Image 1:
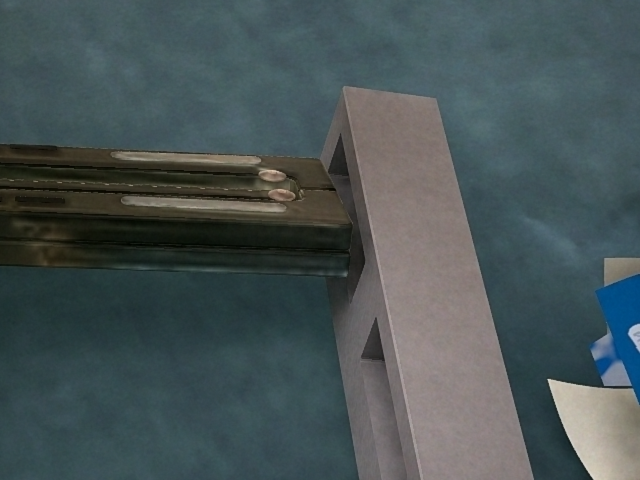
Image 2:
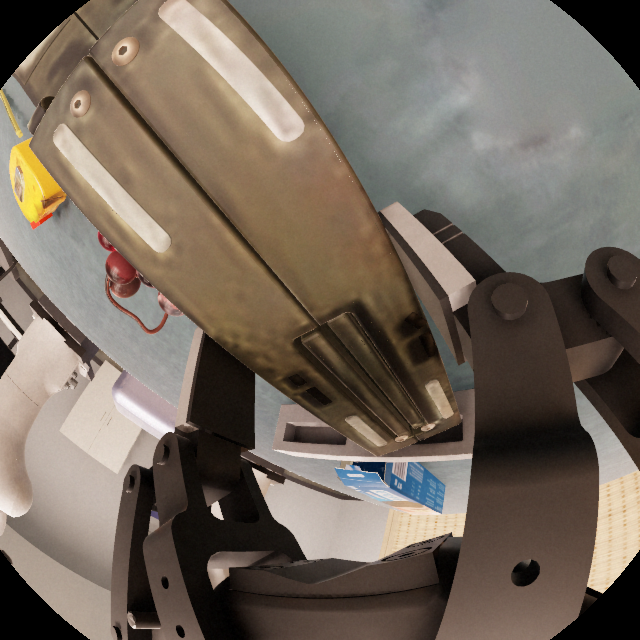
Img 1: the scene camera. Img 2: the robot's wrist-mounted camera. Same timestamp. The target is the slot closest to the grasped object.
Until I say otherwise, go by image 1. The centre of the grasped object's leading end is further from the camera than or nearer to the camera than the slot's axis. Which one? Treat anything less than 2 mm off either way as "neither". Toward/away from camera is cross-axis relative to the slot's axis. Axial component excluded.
neither
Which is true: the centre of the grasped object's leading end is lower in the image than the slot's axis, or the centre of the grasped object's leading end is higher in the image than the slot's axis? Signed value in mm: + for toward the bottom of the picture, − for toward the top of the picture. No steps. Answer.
0
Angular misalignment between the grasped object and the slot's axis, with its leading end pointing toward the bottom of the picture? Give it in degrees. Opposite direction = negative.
-4.3
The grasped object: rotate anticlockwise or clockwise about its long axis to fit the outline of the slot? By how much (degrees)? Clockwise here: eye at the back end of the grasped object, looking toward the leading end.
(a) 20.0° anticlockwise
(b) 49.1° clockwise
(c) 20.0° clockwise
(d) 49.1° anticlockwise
c
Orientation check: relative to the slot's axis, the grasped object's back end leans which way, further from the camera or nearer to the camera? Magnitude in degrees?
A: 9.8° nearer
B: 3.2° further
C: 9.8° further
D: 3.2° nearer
B
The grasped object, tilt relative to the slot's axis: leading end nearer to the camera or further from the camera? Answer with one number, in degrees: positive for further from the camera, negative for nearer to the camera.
-3.2
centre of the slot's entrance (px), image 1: [345, 216]
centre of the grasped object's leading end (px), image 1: [334, 215]
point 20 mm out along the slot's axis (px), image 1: [277, 208]
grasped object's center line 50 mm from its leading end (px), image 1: [159, 208]
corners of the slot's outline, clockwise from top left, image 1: [340, 131], [365, 261], [350, 305], [326, 174]
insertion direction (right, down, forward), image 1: [0.96, 0.11, 0.25]
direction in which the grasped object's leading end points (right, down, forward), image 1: [0.98, 0.04, 0.19]
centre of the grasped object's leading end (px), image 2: [415, 430]
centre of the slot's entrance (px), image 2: [417, 431]
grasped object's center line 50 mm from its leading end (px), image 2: [389, 398]
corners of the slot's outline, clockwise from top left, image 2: [376, 421], [462, 414], [462, 441], [374, 445]
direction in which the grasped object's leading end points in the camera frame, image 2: [0.52, 0.62, 0.59]
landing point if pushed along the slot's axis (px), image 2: [417, 431]
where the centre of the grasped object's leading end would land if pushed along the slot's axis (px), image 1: [345, 216]
